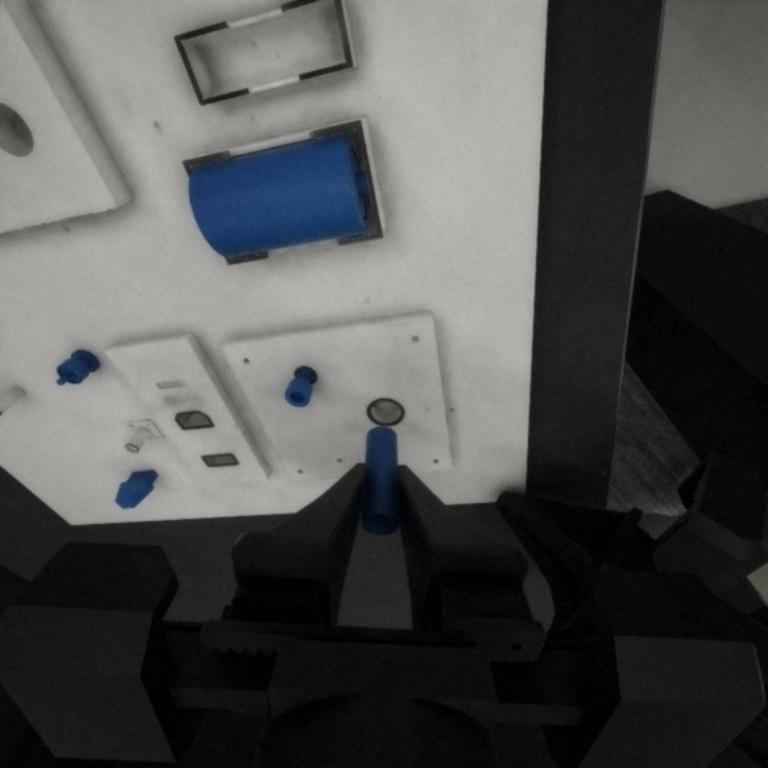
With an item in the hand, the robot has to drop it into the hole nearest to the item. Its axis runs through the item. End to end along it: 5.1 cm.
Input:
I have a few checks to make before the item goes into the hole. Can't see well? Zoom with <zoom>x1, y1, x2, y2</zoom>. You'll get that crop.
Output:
<zoom>280, 350, 460, 530</zoom>
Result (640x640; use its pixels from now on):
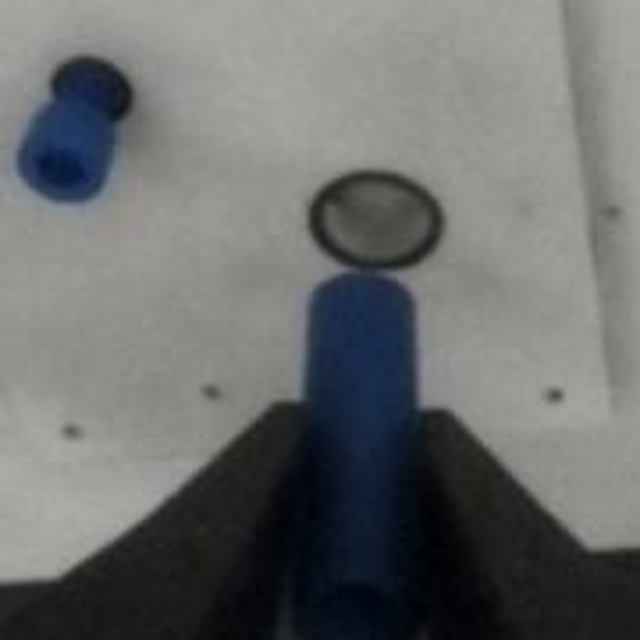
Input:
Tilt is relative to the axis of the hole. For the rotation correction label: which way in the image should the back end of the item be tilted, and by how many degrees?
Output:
Left, 3°
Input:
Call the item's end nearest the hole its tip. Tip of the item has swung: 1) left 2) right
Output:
1
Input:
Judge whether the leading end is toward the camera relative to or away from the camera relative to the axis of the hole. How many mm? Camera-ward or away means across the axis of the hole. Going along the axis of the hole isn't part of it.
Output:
3.2 mm toward
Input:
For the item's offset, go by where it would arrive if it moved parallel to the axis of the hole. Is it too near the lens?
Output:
Yes
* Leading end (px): [362, 307]
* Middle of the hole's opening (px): [375, 222]
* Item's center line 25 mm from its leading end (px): [358, 446]
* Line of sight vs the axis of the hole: 42°
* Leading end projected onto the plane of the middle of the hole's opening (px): [372, 207]
